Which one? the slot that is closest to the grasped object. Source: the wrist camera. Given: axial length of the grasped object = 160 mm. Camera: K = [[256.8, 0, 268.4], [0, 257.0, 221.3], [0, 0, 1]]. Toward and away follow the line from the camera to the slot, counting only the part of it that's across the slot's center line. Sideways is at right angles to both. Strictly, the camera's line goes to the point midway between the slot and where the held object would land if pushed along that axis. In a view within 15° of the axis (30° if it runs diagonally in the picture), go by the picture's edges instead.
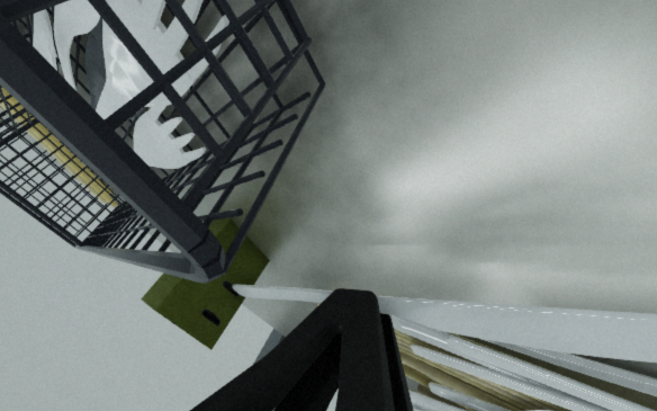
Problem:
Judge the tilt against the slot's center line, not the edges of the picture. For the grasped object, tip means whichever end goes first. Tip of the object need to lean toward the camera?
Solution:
No
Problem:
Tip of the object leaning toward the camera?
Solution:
Yes
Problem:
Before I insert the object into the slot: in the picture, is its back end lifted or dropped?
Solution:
Lifted
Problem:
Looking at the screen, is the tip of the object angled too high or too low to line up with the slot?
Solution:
Too low
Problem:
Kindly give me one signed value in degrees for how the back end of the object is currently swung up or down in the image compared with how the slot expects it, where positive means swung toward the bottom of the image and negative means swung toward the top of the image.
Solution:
-6°
